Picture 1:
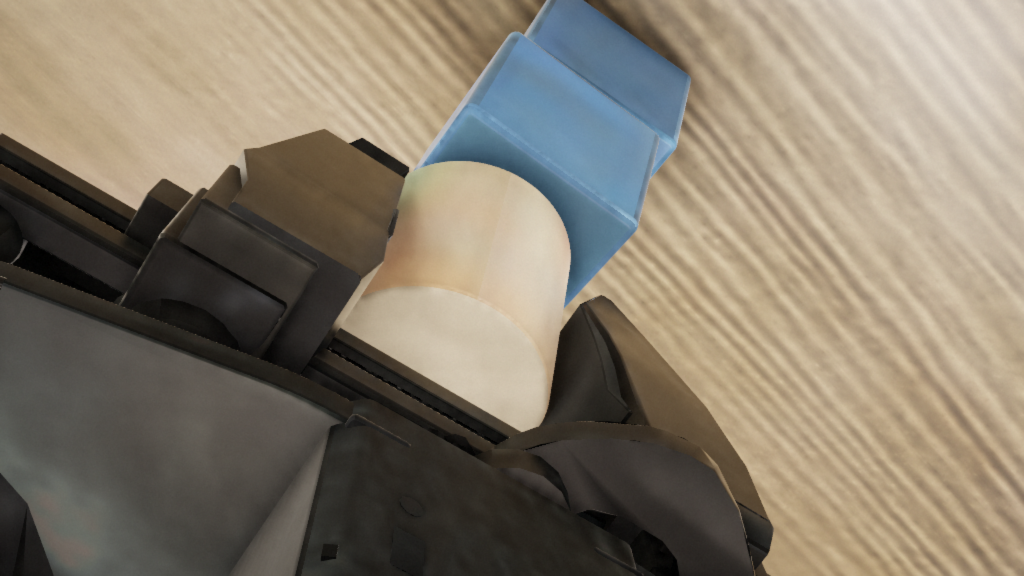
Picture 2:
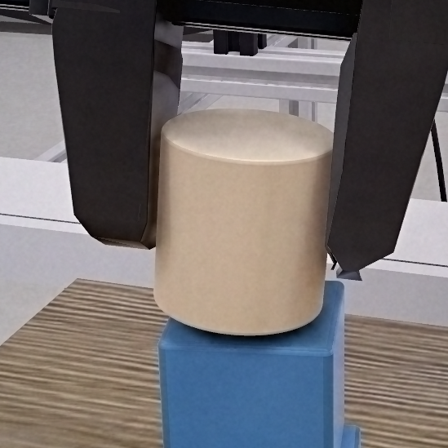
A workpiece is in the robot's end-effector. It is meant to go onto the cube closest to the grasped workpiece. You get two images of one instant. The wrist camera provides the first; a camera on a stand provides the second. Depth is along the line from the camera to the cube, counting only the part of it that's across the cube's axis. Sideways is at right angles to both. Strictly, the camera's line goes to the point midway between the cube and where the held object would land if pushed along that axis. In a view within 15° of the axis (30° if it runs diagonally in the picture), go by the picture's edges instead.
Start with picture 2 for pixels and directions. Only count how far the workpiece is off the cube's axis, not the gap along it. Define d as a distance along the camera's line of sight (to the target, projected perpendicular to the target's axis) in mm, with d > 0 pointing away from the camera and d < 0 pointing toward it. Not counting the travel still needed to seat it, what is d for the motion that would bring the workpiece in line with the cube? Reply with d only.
2.5
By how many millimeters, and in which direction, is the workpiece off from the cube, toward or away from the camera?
2.5 mm toward the camera
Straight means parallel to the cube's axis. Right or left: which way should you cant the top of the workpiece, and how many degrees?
Left, 5 degrees
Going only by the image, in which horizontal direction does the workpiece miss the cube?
Leftward
